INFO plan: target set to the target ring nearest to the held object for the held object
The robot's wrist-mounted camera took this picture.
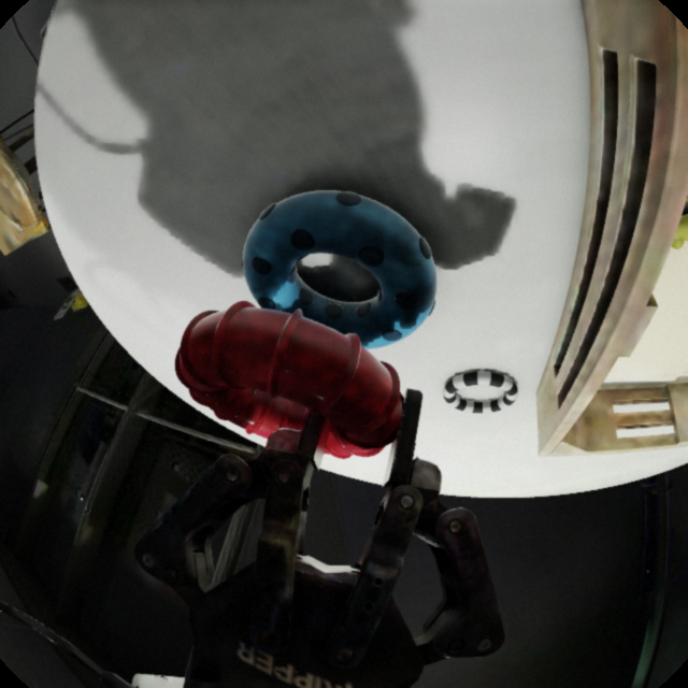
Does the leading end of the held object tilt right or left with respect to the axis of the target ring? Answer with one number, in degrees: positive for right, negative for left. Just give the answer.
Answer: 1

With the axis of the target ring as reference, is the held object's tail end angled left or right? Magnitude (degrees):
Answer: left, 1 deg

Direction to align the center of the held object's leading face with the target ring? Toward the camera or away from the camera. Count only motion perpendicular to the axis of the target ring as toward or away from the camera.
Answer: toward

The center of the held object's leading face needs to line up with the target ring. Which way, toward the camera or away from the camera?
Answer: toward
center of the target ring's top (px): (329, 303)
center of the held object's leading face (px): (297, 365)
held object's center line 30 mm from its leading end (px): (275, 427)
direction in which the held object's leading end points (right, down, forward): [0.24, -0.81, 0.54]
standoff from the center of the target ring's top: 31.0 mm
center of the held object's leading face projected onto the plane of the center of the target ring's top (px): (316, 311)
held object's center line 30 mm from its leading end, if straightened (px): (276, 428)
